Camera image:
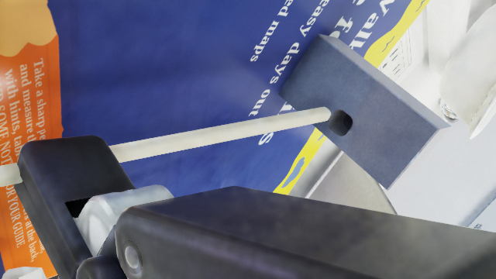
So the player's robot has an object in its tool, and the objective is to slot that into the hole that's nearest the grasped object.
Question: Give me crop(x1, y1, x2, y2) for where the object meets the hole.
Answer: crop(280, 60, 380, 160)
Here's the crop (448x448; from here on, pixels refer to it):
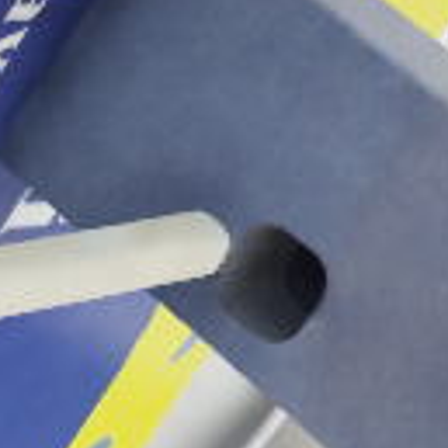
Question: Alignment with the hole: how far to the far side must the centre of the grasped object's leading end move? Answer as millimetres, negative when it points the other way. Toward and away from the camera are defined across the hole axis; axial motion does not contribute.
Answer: -2.7
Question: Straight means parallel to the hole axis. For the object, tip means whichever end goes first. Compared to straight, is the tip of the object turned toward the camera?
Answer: Yes
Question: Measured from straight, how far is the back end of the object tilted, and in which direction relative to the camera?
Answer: 10°, away from the camera
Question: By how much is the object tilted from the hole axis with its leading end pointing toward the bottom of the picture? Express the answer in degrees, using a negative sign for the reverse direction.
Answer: -3
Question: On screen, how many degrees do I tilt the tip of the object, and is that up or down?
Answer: 3°, down
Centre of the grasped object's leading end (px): (204, 242)
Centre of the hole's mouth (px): (270, 283)
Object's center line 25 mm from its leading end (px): (36, 274)
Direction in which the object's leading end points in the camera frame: [0.67, -0.14, 0.73]
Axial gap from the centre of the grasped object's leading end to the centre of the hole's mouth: 7.9 mm
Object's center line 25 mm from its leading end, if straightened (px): (78, 253)
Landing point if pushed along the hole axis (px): (239, 239)
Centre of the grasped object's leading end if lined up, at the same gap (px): (236, 287)
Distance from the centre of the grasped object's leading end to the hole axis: 5.2 mm
